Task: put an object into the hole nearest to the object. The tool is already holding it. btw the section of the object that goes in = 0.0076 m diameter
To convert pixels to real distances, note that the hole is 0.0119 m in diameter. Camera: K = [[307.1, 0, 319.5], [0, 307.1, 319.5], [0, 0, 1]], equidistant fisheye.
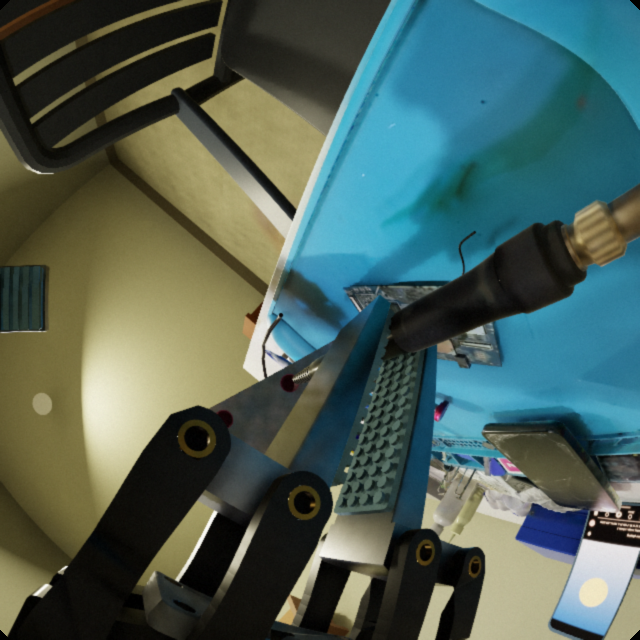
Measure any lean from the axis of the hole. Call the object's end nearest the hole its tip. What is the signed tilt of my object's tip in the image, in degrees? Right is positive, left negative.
-7°
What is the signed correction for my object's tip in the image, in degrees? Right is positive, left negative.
7°
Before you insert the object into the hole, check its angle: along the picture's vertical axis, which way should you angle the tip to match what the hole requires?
Up
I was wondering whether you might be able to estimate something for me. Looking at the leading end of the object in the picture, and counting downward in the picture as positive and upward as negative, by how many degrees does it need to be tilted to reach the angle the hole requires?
-3°
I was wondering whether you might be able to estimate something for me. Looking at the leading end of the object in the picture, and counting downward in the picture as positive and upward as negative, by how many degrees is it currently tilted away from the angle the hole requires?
+3°
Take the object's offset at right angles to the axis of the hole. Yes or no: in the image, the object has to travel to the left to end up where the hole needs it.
Yes
